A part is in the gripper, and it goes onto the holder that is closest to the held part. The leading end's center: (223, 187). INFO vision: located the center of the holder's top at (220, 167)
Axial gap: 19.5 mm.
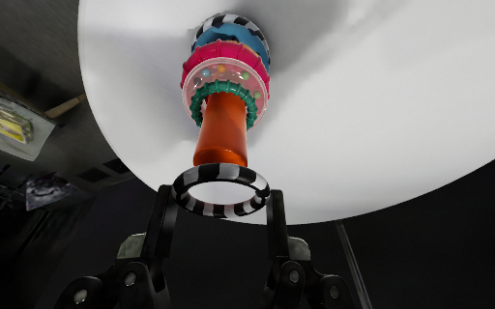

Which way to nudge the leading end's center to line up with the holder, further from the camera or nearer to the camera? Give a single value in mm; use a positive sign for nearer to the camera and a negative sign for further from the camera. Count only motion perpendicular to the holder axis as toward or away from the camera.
-4
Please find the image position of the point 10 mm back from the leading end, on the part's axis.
(222, 202)
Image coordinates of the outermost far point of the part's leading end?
(221, 206)
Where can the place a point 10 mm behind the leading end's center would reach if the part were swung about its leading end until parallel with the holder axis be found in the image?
(222, 202)
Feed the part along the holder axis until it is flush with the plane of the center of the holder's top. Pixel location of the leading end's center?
(225, 164)
